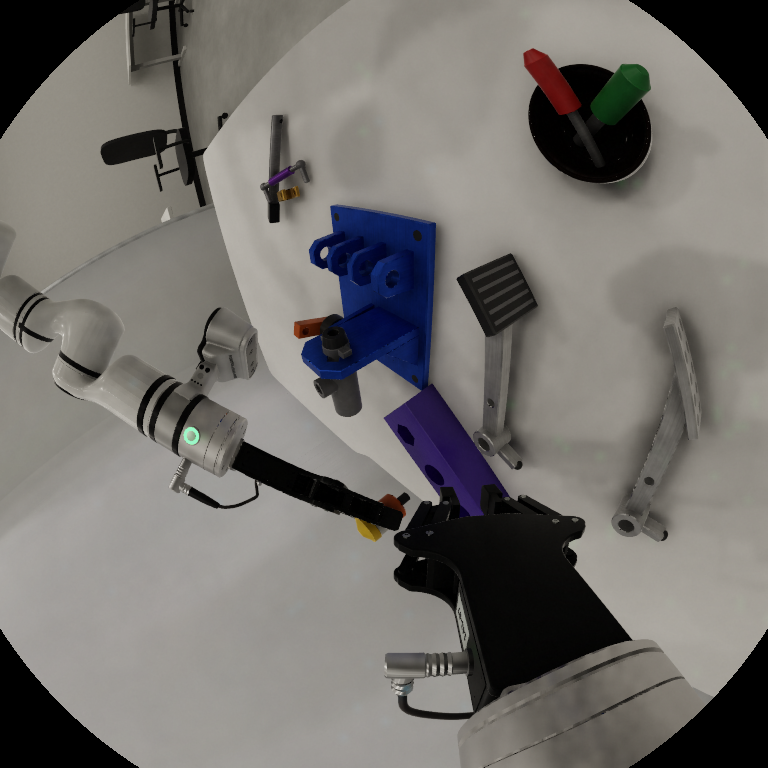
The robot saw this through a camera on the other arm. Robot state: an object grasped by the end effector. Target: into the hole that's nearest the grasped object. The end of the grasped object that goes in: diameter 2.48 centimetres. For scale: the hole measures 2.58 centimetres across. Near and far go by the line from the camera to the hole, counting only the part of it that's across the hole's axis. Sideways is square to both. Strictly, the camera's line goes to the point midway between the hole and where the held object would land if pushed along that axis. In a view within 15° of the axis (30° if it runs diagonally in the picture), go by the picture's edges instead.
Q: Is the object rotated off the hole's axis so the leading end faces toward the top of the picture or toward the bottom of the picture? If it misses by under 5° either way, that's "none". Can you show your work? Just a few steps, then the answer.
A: Leading end at [407, 495]
50 mm back along its center line: [366, 528]
If it were straight, that would be at [366, 529]
The difference has a component of 0.3 px toward the top of the picture
At about 1.11 px/mm, that's 0.3 / 1.11 = 0.3 mm
Its back end leans asin(0.3 / 50) = 0° that way
Answer: none
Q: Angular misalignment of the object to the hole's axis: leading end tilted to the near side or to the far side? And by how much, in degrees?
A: 0°
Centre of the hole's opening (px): [434, 475]
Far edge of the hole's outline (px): [430, 478]
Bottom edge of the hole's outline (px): [443, 485]
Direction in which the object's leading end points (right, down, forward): [0.75, -0.47, 0.46]
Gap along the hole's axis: 31.8 mm
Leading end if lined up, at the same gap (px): [410, 495]
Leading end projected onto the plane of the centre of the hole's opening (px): [430, 475]
